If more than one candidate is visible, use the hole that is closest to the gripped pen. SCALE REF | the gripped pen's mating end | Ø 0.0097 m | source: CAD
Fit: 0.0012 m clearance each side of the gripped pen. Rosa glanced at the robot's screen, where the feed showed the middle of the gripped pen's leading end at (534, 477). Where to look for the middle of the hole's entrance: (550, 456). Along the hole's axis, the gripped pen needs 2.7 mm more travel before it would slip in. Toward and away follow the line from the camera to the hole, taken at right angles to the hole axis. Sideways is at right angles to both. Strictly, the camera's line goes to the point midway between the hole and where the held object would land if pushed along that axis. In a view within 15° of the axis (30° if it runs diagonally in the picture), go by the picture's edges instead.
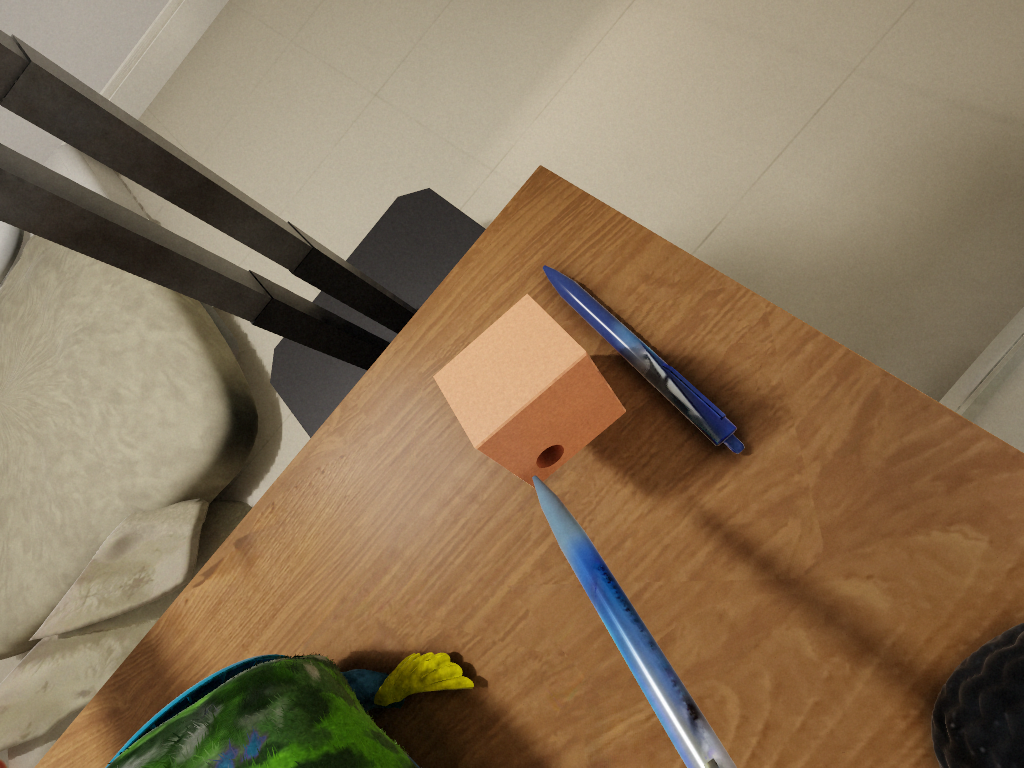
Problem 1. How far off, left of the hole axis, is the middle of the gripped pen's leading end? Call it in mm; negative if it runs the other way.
9.4

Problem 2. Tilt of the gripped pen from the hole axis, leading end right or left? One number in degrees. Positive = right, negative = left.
2

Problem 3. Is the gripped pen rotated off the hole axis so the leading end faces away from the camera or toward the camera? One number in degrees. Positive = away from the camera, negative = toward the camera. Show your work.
Leading end at (534, 477)
50 mm back along its center line: (606, 595)
If it were straight, that would be at (614, 597)
The difference has a component of 5.5 px toward the camera
At about 0.92 px/mm, that's 5.5 / 0.92 = 6.0 mm
Its back end leans asin(6.0 / 50) = 7° that way, so its leading end points away from the camera
Final answer: 7

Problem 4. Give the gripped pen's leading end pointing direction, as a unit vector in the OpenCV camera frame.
[-0.39, -0.55, 0.74]

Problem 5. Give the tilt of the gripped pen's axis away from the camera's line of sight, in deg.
53°

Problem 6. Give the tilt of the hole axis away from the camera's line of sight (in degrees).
59°

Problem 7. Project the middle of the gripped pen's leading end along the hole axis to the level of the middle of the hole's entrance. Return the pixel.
(531, 472)
